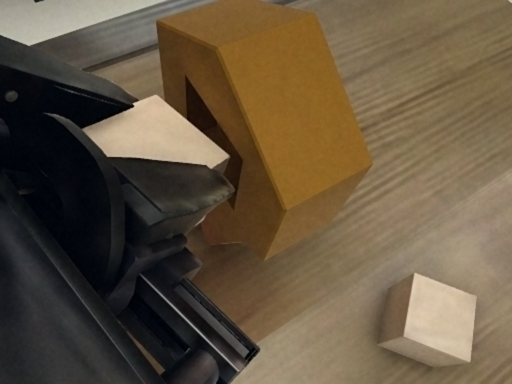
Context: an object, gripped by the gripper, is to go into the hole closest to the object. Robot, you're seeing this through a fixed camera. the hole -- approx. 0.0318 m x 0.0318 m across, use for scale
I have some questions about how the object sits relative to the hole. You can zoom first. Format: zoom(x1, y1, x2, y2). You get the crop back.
zoom(60, 30, 310, 280)
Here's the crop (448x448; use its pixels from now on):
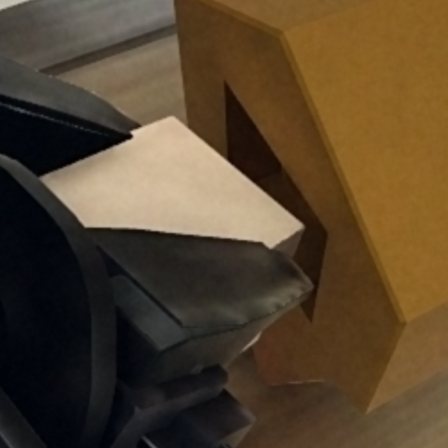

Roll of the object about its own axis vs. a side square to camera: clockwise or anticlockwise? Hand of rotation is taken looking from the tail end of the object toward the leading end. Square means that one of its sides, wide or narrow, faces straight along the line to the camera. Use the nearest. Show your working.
Across its leading end, its midline runs from (158, 181) to (281, 287)
Square to the camera, that would run from (173, 156) to (261, 307)
So it's rolled about 29° anticlockwise
Answer: anticlockwise

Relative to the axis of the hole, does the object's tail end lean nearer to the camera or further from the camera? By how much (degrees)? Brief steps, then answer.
If it were straight, the object would be seen about 78° from end-on
It's seen about 53° from end-on
Its tail end leans 78 - 53 = 25° nearer to the camera, so its leading end points further from the camera
Answer: 25° nearer

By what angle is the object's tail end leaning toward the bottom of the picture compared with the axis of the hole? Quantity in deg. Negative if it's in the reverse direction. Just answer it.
4

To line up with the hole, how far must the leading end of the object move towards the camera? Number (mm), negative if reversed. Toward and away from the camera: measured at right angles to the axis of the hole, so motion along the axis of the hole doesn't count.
0.1

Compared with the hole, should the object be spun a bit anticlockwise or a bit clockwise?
clockwise

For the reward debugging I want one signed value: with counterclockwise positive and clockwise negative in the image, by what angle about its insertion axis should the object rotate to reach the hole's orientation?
-3°
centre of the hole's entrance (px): (270, 210)
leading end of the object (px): (218, 233)
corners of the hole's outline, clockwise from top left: (224, 79), (328, 232), (311, 324), (228, 193)
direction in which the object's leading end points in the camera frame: [0.58, -0.45, 0.69]
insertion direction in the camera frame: [0.84, -0.42, 0.33]
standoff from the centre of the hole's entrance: 9.8 mm
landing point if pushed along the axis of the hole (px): (270, 210)
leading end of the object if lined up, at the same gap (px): (218, 233)
